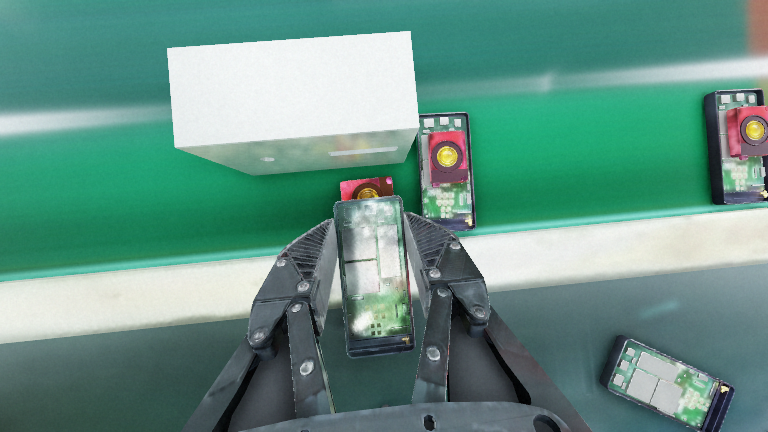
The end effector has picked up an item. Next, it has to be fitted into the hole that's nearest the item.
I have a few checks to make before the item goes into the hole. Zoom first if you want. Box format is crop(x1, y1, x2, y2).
crop(150, 102, 480, 432)
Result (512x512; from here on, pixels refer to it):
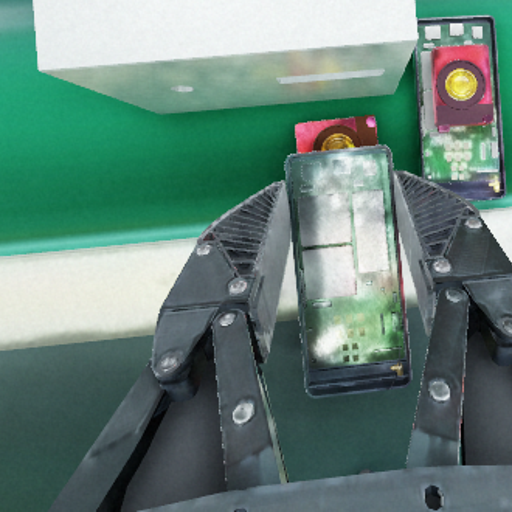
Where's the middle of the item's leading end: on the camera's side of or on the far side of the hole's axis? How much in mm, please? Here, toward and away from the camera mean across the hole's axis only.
Hard to tell from this view: probably between 9 mm to the camera's side and 1 mm to the far side. I'd look again from closer, or from another side.
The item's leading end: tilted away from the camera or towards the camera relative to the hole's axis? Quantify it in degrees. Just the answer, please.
Towards, 1 deg
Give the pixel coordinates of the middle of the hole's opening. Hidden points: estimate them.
(331,76)
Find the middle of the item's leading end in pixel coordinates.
(338,149)
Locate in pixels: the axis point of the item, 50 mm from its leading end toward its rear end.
(348,255)
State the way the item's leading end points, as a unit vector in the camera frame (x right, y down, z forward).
[-0.10, -0.99, 0.00]
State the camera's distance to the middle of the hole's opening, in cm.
17.8 cm
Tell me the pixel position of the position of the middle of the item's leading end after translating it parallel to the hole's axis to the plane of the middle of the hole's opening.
(331,74)
